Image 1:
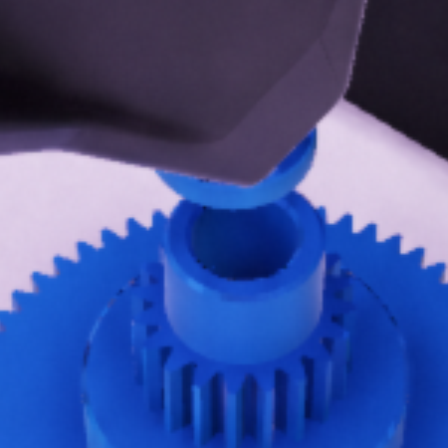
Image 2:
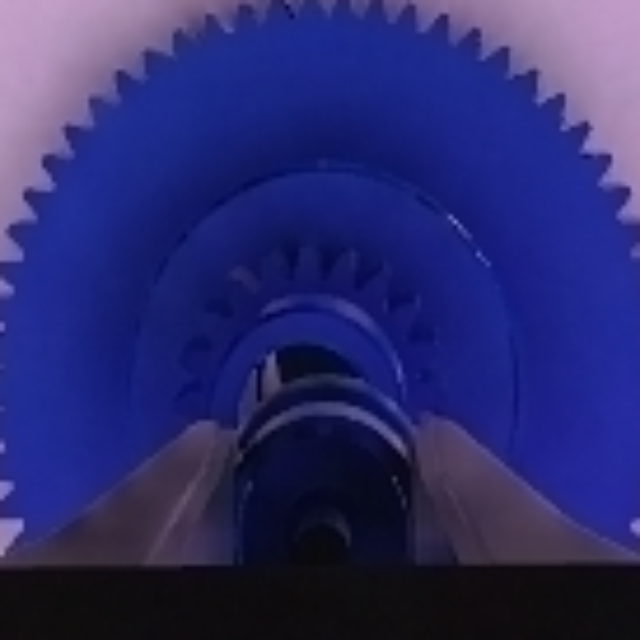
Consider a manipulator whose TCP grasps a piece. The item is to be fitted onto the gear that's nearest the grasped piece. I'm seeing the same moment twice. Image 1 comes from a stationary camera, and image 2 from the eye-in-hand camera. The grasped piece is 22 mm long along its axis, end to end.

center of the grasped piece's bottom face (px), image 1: (232, 147)
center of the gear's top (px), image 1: (244, 233)
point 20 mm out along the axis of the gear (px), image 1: (246, 88)
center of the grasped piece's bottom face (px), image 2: (326, 495)
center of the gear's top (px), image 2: (304, 419)
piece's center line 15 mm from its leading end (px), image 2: (323, 538)
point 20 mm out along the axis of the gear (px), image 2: (292, 462)
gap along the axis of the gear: 16 mm
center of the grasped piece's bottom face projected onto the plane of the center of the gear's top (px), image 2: (333, 458)
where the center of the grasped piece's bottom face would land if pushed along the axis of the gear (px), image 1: (231, 260)
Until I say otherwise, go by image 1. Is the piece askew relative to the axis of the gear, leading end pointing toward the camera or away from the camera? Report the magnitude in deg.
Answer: 1° away
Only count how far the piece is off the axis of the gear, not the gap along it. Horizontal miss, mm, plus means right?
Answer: -1 mm
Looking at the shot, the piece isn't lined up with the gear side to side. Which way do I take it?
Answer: Right
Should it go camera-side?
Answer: No.
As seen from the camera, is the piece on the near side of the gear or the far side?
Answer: near
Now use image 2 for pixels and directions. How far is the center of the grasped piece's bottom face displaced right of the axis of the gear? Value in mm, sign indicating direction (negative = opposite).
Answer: 2
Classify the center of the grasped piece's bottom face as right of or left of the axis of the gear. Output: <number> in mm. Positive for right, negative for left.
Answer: 2
